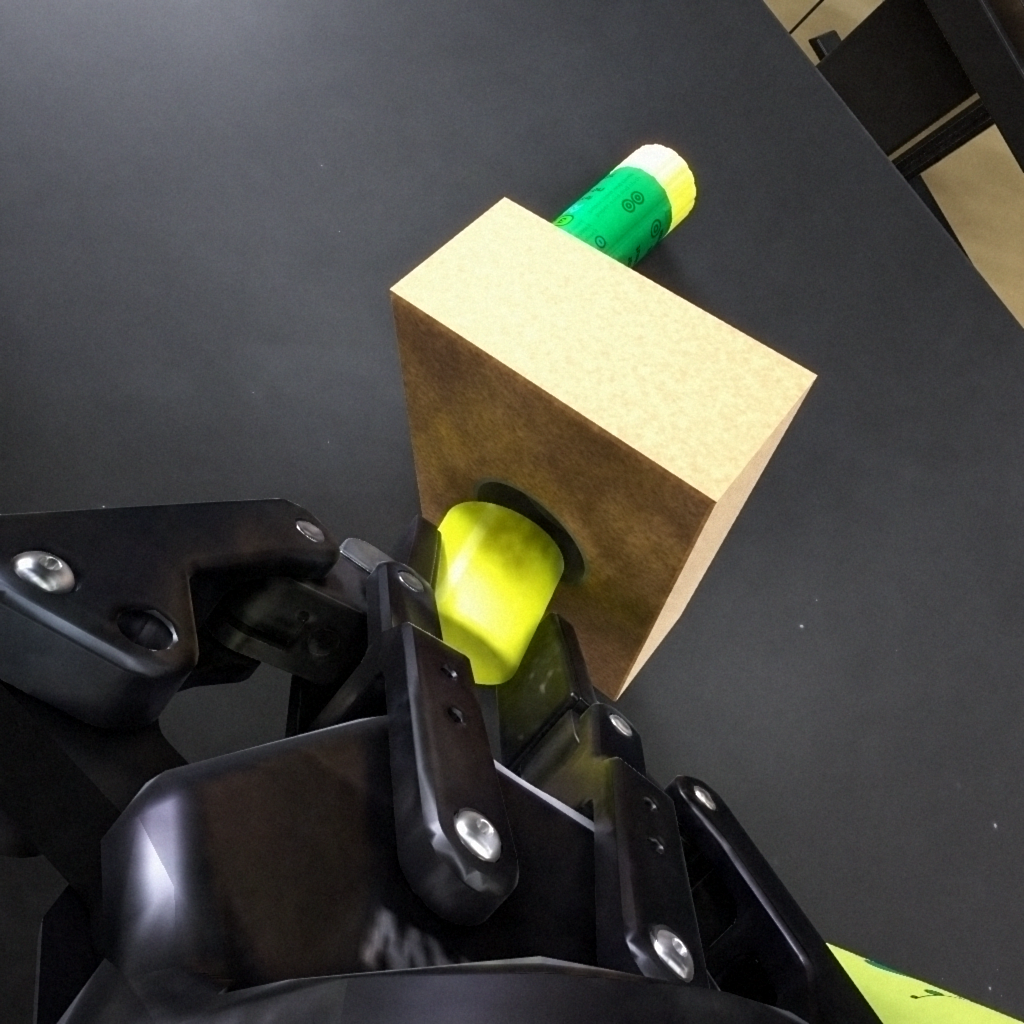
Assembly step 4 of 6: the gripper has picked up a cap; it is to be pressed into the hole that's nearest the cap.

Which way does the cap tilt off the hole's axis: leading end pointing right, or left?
left
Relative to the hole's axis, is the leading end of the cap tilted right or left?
left
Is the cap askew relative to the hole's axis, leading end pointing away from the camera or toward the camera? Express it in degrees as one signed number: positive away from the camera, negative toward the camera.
10.3
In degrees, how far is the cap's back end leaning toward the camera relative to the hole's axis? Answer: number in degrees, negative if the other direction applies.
10.3
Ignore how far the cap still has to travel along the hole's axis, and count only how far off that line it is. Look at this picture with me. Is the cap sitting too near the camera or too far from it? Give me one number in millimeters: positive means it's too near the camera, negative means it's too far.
-5.2 mm
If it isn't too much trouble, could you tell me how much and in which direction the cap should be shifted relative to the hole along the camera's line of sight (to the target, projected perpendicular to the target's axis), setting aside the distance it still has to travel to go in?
5.2 mm toward the camera
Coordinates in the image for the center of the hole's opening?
(529, 533)
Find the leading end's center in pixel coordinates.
(503, 545)
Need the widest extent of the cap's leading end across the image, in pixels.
129 px
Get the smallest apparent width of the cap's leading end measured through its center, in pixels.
67 px
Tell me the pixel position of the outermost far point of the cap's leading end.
(484, 570)
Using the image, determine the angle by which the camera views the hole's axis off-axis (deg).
66.8 degrees
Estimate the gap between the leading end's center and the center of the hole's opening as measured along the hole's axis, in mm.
4.4 mm
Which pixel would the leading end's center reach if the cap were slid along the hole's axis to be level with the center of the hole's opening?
(515, 532)
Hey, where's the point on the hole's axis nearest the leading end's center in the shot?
(517, 546)
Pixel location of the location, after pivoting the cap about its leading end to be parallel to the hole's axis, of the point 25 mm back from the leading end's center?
(433, 621)
